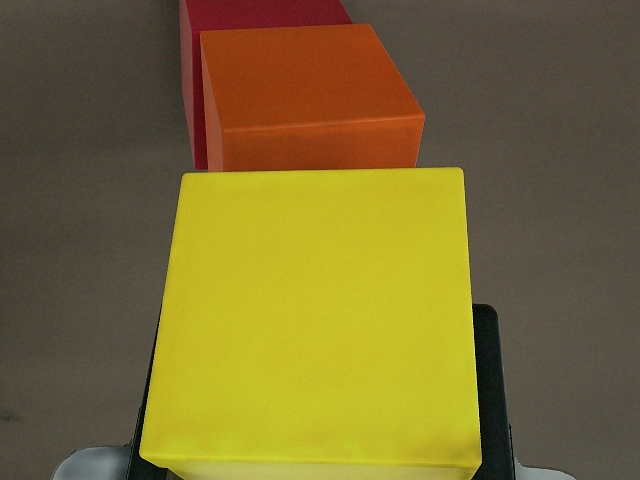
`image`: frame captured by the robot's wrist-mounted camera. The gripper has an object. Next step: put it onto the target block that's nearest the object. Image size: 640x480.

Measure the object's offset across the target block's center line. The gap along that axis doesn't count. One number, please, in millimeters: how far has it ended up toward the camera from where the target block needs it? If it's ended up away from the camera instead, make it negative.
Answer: +20.5 mm
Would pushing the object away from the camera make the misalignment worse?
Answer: No
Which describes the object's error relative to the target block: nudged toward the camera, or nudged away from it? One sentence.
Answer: It's nudged toward the camera.
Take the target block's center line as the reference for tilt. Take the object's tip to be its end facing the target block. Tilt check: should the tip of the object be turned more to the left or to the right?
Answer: left
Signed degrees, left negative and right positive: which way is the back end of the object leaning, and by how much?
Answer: -19°
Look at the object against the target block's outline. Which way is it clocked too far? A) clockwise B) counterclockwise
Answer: B
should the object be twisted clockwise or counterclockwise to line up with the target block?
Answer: clockwise
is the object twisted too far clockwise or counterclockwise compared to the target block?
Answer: counterclockwise
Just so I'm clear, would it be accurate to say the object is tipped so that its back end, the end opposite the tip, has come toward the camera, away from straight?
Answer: No
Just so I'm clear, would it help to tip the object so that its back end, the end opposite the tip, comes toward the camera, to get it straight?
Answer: Yes
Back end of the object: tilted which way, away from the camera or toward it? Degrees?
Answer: Away from the camera, 15°
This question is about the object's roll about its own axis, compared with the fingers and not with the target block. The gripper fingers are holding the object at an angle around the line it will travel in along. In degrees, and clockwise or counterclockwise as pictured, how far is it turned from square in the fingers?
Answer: 5 degrees, counterclockwise
